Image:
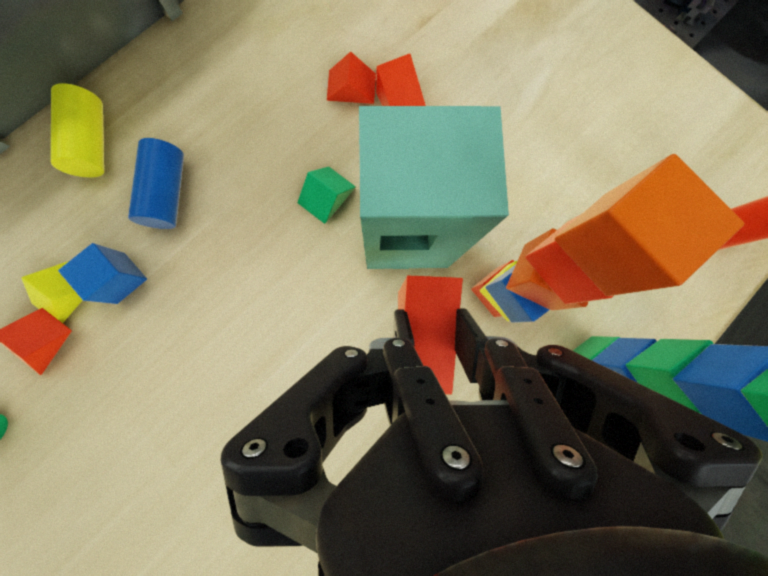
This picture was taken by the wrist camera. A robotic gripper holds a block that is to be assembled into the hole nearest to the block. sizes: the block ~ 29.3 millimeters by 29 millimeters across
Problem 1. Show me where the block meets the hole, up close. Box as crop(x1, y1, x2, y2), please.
crop(340, 170, 570, 400)
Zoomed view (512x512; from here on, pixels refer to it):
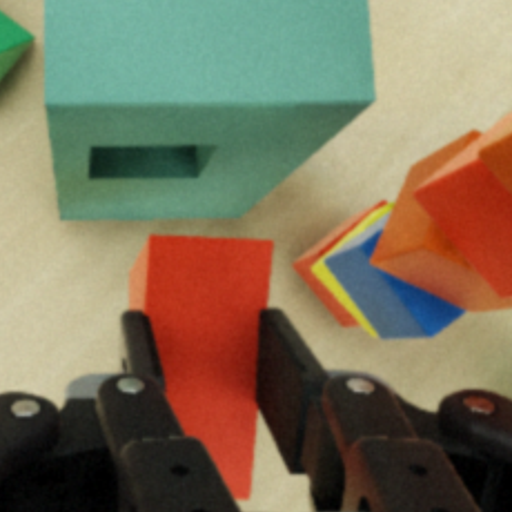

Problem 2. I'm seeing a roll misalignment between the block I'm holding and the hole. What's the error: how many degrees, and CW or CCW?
6° CW

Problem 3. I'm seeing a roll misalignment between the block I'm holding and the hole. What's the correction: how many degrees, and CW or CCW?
6° CCW

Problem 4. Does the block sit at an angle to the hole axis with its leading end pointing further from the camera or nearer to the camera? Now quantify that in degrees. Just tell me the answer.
11° further

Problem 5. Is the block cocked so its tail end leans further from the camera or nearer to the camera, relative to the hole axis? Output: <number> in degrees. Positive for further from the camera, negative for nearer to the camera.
-11

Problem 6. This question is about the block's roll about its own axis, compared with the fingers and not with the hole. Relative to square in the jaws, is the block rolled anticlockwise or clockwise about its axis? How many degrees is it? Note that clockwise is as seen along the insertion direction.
5° clockwise

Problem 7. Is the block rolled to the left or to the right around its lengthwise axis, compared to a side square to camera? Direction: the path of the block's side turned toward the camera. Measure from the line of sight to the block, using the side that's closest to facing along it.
Right

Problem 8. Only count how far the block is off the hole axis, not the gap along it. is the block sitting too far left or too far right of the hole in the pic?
too far right

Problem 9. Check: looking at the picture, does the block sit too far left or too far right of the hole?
Too far right
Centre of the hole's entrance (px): (148, 163)
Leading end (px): (196, 257)
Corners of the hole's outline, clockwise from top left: (90, 146), (219, 145), (197, 177), (88, 179)
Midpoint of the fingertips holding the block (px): (198, 344)
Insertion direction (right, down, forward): [-0.02, -0.99, 0.13]
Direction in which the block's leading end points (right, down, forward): [0.00, -0.95, 0.32]
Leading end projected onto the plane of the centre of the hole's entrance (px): (192, 160)
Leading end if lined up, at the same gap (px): (151, 259)
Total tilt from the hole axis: 11°
